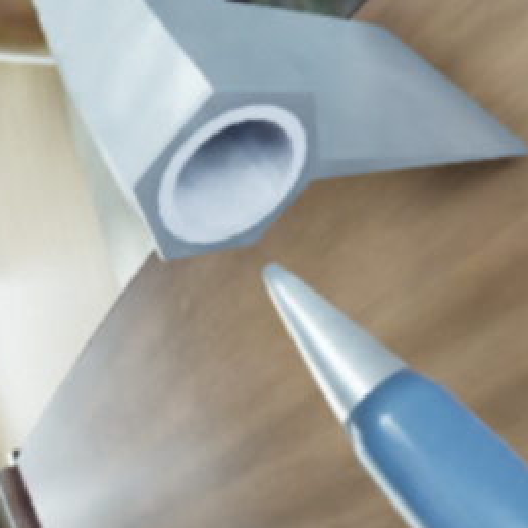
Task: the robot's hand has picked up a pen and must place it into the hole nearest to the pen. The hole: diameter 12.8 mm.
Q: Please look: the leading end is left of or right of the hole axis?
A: left

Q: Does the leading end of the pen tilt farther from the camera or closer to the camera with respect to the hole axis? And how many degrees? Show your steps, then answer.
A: Leading end at [266, 266]
20 mm back along its center line: [420, 444]
If it were straight, that would be at [413, 445]
The difference has a component of 5.7 px farther from the camera
At about 2.86 px/mm, that's 5.7 / 2.86 = 2.0 mm
Its back end leans asin(2.0 / 20) = 6° that way, so its leading end points closer to the camera
Answer: 6° closer

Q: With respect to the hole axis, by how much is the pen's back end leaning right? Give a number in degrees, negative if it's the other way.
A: +1

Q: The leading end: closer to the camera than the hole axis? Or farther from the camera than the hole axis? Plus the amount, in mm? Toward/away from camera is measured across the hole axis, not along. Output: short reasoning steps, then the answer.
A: Leading end at [266, 266], hole at [235, 177]
Gap along the axis ≈ 9.4 mm
Pushed straight in, it lands at [216, 198]
Its miss has a component of 4.6 px farther from the camera
Scale that way ≈ 6.82 px/mm
Offset = 4.6 / 6.82 = 0.7 mm
Answer: 0.7 mm farther
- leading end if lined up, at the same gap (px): [287, 244]
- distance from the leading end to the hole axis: 2.7 mm
